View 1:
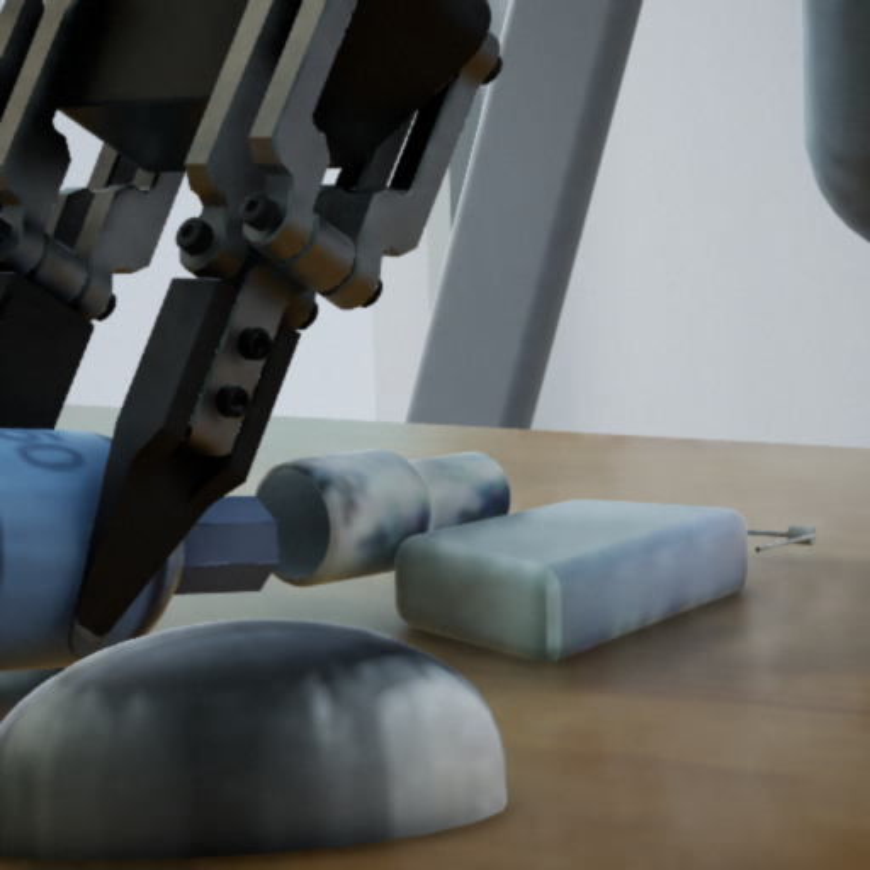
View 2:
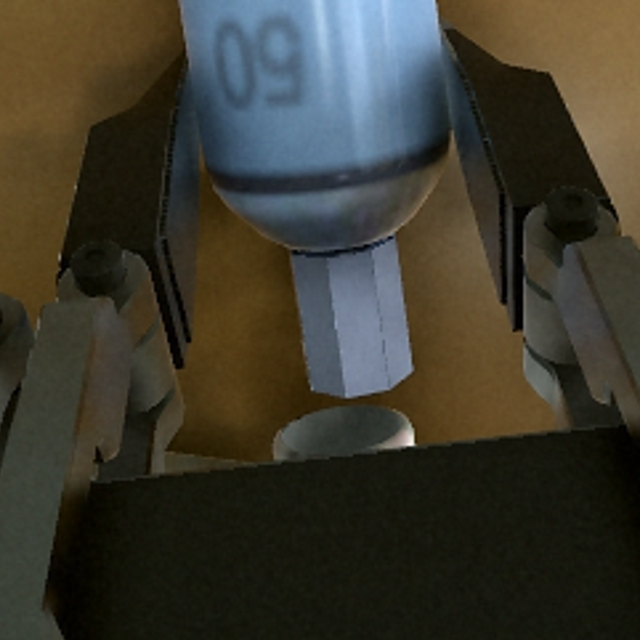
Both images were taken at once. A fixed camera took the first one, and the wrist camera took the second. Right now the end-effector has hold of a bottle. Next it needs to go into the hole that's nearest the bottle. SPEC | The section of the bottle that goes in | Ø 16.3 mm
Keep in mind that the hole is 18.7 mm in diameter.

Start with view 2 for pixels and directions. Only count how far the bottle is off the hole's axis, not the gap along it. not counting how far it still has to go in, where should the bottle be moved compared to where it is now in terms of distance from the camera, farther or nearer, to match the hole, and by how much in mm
nearer, 3 mm

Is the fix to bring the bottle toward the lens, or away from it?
Toward the lens, 3 mm.

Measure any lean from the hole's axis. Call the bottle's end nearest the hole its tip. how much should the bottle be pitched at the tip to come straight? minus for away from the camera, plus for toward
+6°

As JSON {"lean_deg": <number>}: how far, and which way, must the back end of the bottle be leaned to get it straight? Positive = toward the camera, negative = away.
{"lean_deg": -6}

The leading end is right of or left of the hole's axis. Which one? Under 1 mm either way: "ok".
right
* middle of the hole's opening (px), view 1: x=291, y=524
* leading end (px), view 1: x=244, y=544
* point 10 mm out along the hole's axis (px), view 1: x=249, y=531
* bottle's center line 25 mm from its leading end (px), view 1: x=136, y=547
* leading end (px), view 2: x=358, y=372
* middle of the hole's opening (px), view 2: x=341, y=428
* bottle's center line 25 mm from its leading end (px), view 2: x=338, y=222
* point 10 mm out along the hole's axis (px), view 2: x=333, y=366
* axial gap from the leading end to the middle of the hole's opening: 8 mm
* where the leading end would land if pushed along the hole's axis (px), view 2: x=365, y=418
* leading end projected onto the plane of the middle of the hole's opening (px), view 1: x=276, y=539

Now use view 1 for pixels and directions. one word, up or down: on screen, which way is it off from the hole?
down

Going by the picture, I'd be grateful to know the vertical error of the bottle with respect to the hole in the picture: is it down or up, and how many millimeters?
Down, 2 mm
